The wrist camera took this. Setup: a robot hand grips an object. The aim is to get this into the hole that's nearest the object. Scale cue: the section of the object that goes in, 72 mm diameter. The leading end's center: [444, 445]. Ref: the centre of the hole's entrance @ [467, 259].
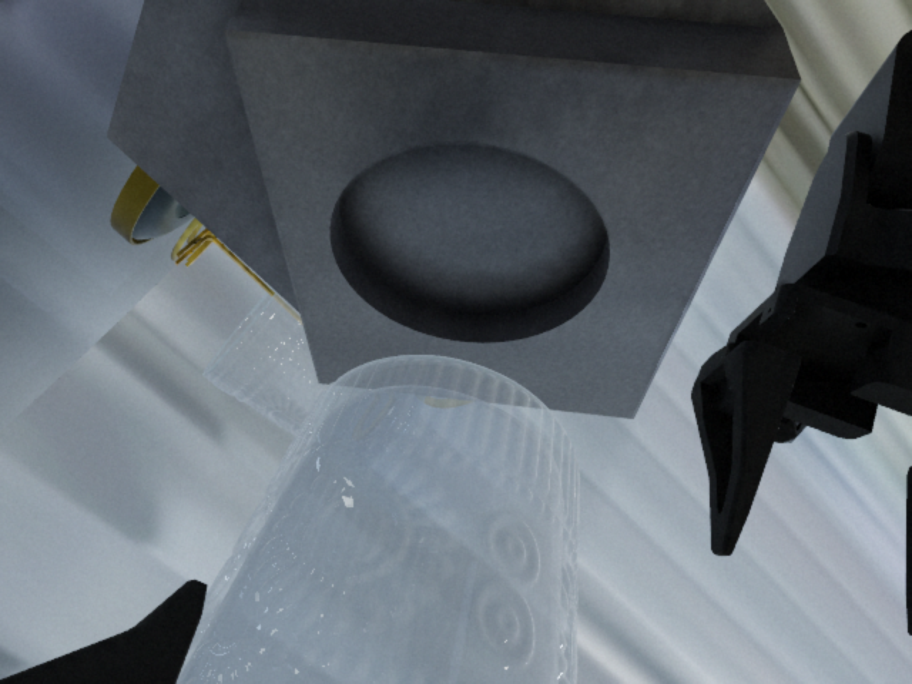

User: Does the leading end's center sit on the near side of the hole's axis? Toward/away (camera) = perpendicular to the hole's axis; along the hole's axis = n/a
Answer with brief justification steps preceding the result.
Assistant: Leading end at [444, 445], hole at [467, 259]
Gap along the axis ≈ 38.5 mm
Pushed straight in, it lands at [460, 331]
Its miss has a component of 72.1 px to the far side
Scale that way ≈ 2.29 px/mm
Offset = 72.1 / 2.29 = 31.5 mm
So: no
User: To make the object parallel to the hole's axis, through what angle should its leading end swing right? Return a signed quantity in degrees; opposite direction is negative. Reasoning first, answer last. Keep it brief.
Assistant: Leading end at [444, 445]
50 mm back along its center line: [395, 626]
If it were straight, that would be at [415, 647]
The difference has a component of 23.0 px left
At about 4.65 px/mm, that's 23.0 / 4.65 = 4.9 mm
Its rear end leans asin(4.9 / 50) = 6° that way, so its leading end points right
So: -6
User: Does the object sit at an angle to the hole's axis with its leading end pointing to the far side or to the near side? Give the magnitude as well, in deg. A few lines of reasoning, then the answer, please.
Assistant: If it were straight, the object would be seen about 63° from end-on
It's seen about 51° from end-on
Its rear end leans 63 - 51 = 12° to the near side, so its leading end points to the far side
So: 12 degrees to the far side
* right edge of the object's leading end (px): [567, 473]
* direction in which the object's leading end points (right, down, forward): [0.19, -0.64, 0.74]
